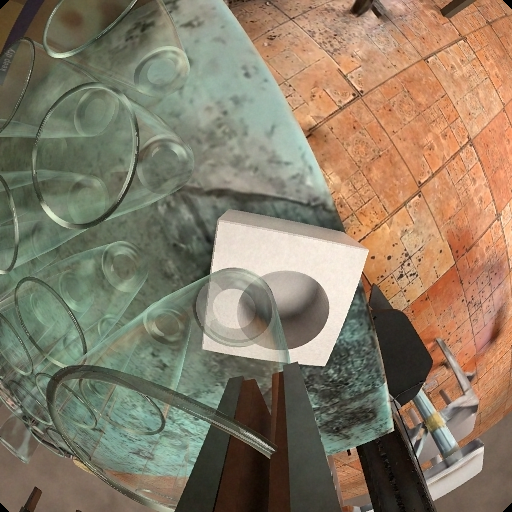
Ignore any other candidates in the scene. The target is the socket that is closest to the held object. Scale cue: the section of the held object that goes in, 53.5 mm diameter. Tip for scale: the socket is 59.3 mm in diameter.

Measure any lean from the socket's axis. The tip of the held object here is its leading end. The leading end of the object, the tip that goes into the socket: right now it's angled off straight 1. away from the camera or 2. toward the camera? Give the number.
1

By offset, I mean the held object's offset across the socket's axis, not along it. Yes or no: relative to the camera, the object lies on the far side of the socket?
No

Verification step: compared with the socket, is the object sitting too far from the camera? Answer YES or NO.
NO

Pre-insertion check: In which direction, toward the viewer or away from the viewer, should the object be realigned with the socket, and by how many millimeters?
Away from the viewer, 12.4 mm

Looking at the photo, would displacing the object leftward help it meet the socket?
No

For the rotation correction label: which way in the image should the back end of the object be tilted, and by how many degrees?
Right, 4°

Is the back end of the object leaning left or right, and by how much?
Left, 4°

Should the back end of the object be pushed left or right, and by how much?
Right, 4°
